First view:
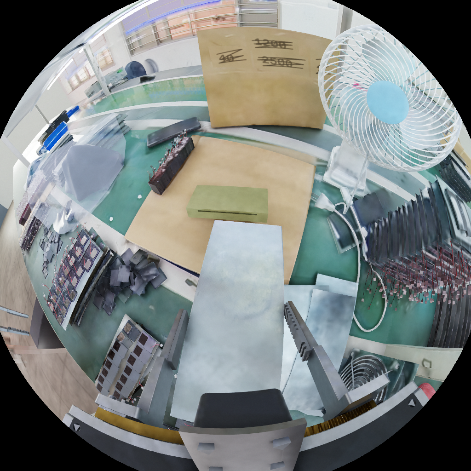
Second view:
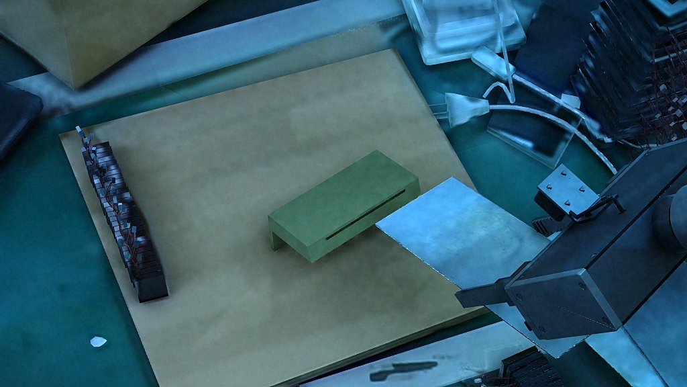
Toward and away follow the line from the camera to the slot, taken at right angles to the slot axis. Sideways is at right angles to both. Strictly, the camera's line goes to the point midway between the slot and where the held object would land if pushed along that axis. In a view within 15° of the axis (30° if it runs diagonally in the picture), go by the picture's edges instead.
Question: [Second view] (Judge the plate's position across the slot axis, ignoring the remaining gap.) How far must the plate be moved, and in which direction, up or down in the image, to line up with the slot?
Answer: 31.3 mm down
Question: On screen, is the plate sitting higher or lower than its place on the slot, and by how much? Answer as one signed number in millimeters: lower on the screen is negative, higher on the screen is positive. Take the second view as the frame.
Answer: +31.3 mm
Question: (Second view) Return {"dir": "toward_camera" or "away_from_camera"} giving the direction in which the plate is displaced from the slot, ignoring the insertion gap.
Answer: {"dir": "away_from_camera"}
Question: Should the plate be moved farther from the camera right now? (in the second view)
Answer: No
